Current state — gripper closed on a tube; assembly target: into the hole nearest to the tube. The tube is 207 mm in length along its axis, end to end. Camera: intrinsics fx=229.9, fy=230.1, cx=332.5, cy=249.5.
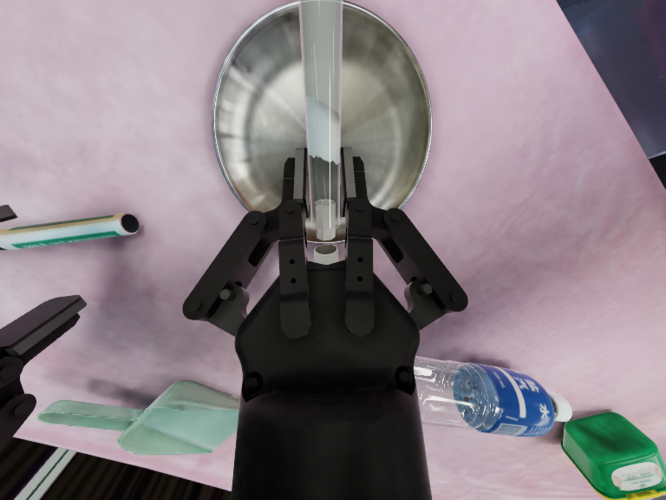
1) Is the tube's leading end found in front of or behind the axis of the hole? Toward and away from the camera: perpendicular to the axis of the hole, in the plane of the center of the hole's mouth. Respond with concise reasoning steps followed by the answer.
Leading end at (325, 235), hole at (325, 249)
Gap along the axis ≈ 7.7 mm
Pushed straight in, it lands at (326, 245)
Its miss has a component of 4.0 px away from the viewer
Scale that way ≈ 0.6 px/mm
Offset = 4.0 / 0.6 = 6.7 mm
=> Behind

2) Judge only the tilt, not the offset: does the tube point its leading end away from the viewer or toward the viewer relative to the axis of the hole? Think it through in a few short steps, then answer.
If it were straight, the tube would be seen about 66° from end-on
It's seen about 61° from end-on
Its back end leans 66 - 61 = 5° toward the viewer, so its leading end points away from the viewer
=> Away

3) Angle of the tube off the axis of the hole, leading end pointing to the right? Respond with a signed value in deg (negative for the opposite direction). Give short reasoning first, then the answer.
Leading end at (325, 235)
50 mm back along its center line: (324, 166)
If it were straight, that would be at (321, 165)
The difference has a component of 2.2 px to the right
At about 1.56 px/mm, that's 2.2 / 1.56 = 1.4 mm
Its back end leans asin(1.4 / 50) = 2° that way, so its leading end points to the left
=> -2

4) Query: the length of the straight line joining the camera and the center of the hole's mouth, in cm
17.0 cm

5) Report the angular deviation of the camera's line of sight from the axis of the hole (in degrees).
63°

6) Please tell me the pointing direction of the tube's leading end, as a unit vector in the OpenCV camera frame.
[0.00, 0.84, 0.54]

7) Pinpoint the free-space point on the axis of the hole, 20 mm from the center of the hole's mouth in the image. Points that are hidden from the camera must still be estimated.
(324, 223)

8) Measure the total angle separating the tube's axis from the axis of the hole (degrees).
6°
